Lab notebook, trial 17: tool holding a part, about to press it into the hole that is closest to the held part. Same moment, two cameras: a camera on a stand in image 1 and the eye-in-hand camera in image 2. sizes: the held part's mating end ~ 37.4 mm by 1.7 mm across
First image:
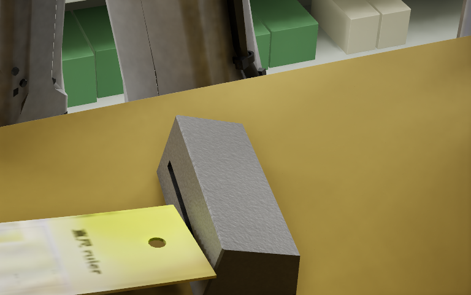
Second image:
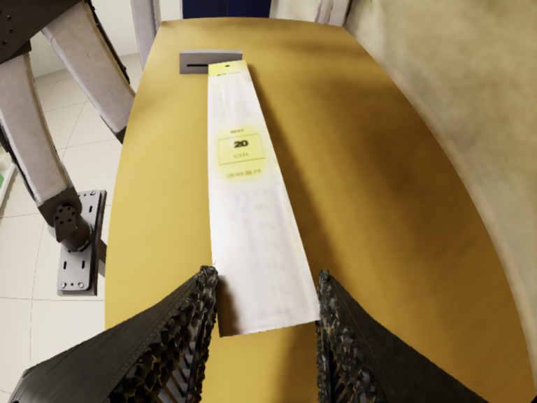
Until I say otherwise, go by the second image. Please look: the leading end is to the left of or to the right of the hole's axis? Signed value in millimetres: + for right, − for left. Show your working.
Leading end at [226, 62], hole at [205, 65]
Gap along the axis ≈ 2.0 mm
Pushed straight in, it lands at [226, 62]
Its miss has a component of 22.0 px right
Scale that way ≈ 0.97 px/mm
Offset = 22.0 / 0.97 = 22.7 mm
Final answer: +22.7
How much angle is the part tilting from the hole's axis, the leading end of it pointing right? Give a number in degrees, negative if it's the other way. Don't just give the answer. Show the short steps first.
Leading end at [226, 62]
50 mm back along its center line: [229, 81]
If it were straight, that would be at [223, 73]
The difference has a component of 5.3 px right
At about 1.18 px/mm, that's 5.3 / 1.18 = 4.5 mm
Its tail end leans asin(4.5 / 50) = 5° that way, so its leading end points left
Final answer: -5
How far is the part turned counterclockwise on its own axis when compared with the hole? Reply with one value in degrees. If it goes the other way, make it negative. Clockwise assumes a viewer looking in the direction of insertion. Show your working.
Across its leading end, its midline runs from [208, 65] to [245, 60]
Matched to the hole, that would run from [208, 62] to [245, 62]
So it's rolled about 9° counterclockwise
Final answer: +9
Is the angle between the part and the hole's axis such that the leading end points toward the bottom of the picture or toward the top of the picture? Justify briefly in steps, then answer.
Leading end at [226, 62]
50 mm back along its center line: [229, 81]
If it were straight, that would be at [223, 73]
The difference has a component of 8.1 px toward the bottom of the picture
At about 1.1 px/mm, that's 8.1 / 1.1 = 7.4 mm
Its tail end leans asin(7.4 / 50) = 9° that way, so its leading end points toward the top of the picture
Final answer: up
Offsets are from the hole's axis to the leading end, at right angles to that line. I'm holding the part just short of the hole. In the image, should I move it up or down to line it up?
down
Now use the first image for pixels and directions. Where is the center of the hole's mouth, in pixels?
[180, 200]
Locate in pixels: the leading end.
[193, 239]
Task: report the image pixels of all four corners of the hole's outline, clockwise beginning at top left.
[169, 159], [195, 238], [192, 245], [167, 166]
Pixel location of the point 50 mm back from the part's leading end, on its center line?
[19, 257]
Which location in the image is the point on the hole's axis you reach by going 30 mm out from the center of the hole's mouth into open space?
[86, 191]
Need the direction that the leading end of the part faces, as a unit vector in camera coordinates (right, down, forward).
[0.92, -0.06, 0.39]
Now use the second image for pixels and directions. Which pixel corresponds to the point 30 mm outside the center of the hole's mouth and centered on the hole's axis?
[201, 71]
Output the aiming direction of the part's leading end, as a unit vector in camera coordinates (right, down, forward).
[-0.17, -0.75, 0.64]
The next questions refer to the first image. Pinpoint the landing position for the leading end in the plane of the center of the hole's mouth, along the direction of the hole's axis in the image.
[200, 239]
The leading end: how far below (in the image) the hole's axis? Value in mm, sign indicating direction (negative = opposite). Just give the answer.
+11.1
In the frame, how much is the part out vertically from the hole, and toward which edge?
11.1 mm, toward the bottom edge
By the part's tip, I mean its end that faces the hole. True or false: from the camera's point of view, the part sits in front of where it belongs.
True
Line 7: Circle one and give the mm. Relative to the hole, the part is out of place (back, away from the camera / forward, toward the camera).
Forward, toward the camera, 19.7 mm
